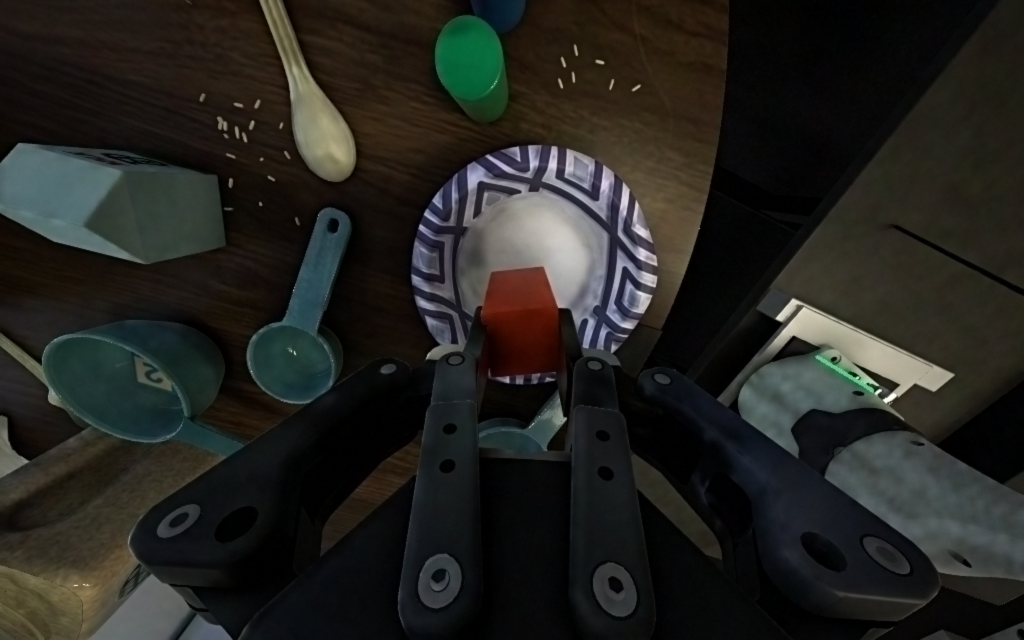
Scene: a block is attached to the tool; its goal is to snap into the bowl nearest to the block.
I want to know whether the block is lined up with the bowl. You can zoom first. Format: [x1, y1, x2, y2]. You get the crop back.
[270, 90, 680, 500]
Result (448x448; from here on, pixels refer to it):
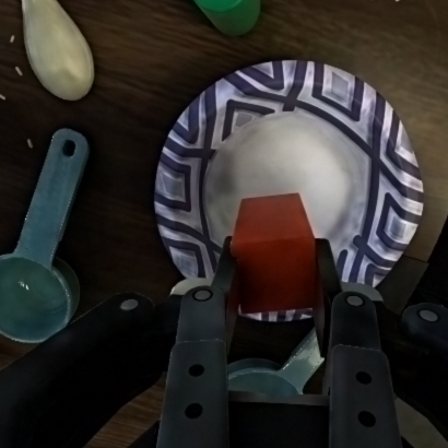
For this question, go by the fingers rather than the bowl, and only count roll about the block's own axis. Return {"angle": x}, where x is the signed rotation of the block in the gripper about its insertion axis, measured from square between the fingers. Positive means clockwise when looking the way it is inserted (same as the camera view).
{"angle": -8}
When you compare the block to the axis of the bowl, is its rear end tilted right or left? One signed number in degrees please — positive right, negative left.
1
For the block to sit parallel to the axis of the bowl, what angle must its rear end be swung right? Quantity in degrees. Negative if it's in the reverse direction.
-1
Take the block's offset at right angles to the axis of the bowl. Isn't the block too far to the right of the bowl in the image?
No
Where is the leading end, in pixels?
[273, 222]
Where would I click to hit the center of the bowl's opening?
[285, 211]
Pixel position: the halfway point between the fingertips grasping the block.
[276, 257]
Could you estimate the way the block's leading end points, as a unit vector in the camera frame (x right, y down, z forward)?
[0.00, -0.41, 0.91]
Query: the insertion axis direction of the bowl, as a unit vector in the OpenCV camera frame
[0.03, -0.41, 0.91]
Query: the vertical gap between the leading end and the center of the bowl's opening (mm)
19.9 mm
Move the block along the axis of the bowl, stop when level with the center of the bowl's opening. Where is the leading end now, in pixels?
[273, 211]
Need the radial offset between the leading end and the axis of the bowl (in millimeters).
7.1 mm
